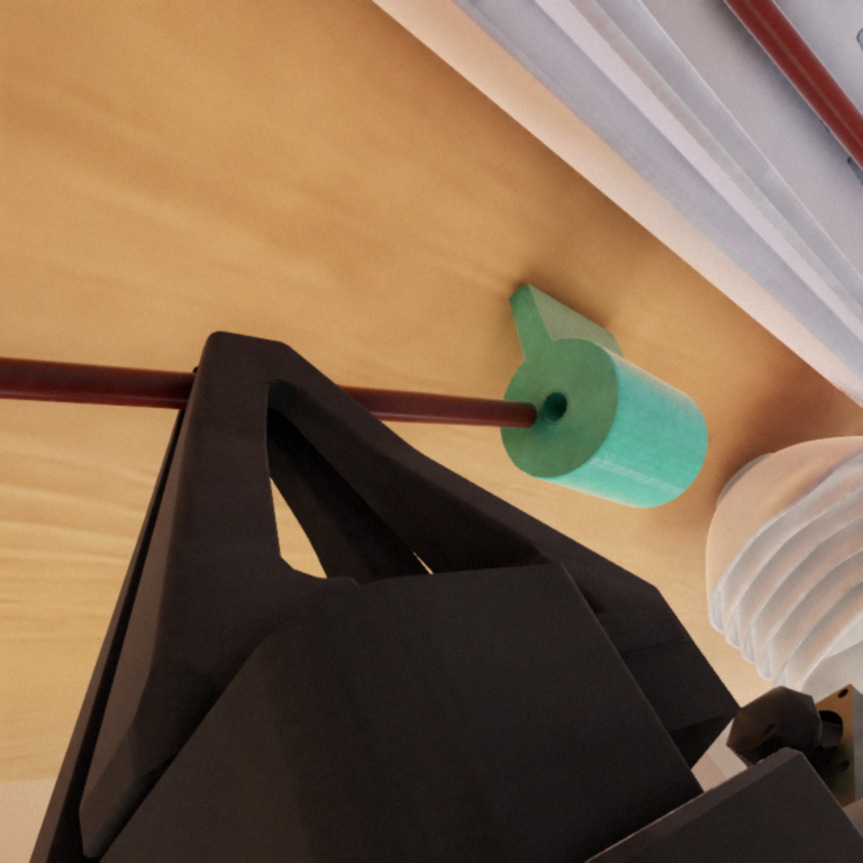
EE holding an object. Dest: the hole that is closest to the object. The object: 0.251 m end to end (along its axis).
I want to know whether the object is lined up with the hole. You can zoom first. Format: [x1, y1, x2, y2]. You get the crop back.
[440, 340, 600, 500]
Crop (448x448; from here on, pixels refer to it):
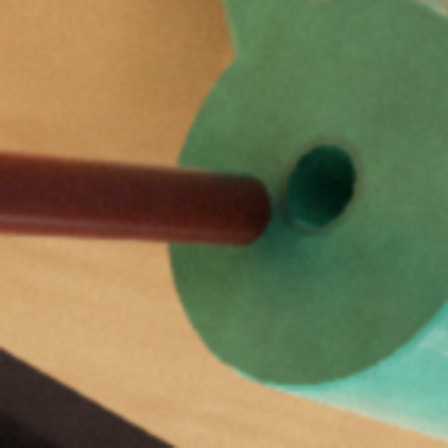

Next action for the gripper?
Swing the object's back end 11° toward the top of the picture and 6° to the far side, pivoting on its leading end. Move the object 4.4 mm toward the top of the picture and 5.6 mm to the near side. Then guide it straight in.

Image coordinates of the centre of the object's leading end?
(241, 209)

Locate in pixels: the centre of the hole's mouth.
(320, 186)

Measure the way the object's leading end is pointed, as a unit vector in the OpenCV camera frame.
[0.73, 0.03, 0.69]

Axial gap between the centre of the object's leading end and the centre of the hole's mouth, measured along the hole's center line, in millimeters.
1.8 mm

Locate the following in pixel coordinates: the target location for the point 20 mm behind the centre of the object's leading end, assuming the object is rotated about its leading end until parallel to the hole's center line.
(82, 147)

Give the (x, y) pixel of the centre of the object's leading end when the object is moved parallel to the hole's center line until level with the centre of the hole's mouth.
(255, 214)
